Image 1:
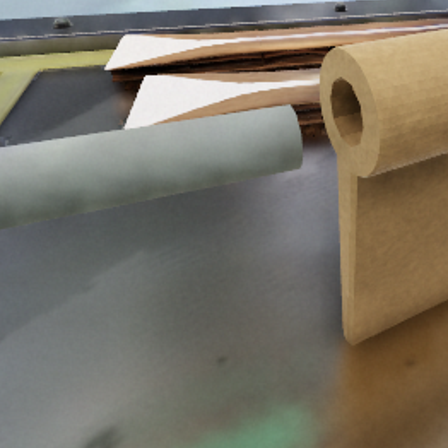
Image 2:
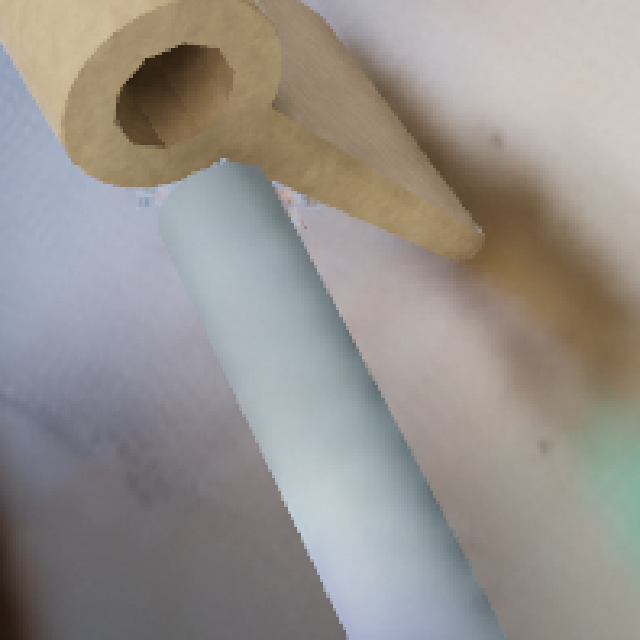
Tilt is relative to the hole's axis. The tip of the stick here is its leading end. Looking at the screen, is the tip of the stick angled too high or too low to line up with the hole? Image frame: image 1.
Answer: Too low

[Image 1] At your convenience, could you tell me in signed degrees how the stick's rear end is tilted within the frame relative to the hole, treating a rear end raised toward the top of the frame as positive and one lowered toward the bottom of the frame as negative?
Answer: +4°

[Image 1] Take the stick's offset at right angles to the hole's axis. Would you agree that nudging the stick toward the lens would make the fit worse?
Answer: No

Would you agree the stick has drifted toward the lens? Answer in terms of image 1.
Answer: No

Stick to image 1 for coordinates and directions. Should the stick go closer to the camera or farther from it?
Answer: Closer

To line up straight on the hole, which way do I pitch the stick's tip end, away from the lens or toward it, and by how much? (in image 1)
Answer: Away from the lens, 3°

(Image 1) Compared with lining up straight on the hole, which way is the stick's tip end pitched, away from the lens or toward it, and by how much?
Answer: Toward the lens, 3°

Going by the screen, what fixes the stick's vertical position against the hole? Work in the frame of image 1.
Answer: Bring it higher

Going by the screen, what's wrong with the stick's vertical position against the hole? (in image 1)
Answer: It's low
